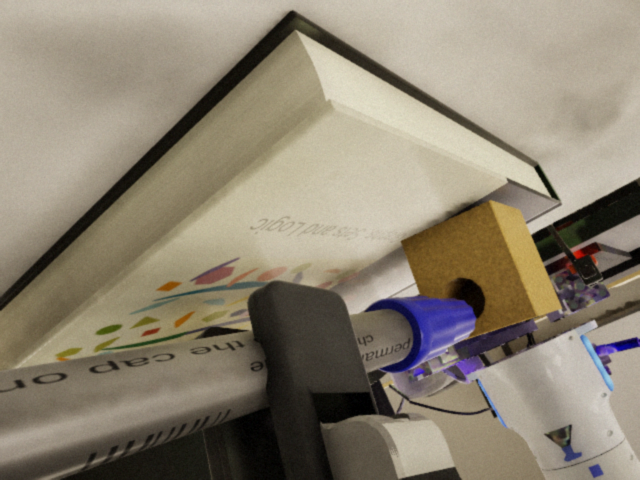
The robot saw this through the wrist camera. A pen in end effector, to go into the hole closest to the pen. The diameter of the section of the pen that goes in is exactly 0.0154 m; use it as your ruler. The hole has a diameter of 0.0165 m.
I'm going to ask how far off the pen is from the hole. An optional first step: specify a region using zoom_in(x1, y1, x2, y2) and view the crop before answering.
zoom_in(370, 250, 560, 440)
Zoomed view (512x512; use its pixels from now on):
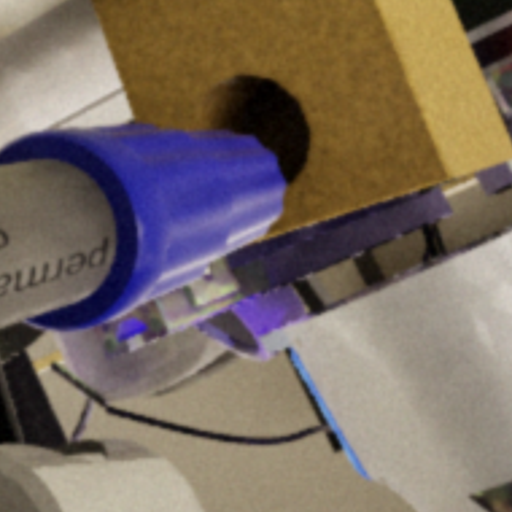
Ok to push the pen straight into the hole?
Not yet. Move the pen 5.8 mm up in the image and 2.9 mm away from the camera. Then slide it straight in.
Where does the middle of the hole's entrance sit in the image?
(248, 136)
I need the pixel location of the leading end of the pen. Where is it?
(236, 184)
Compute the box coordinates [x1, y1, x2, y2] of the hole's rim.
[189, 74, 310, 199]
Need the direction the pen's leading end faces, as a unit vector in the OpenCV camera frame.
[0.57, 0.03, 0.82]
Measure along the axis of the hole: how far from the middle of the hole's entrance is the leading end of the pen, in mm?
15.5 mm
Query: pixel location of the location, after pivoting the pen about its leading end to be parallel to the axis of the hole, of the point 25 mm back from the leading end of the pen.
(155, 202)
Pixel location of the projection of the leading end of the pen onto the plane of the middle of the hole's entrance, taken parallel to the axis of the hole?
(278, 175)
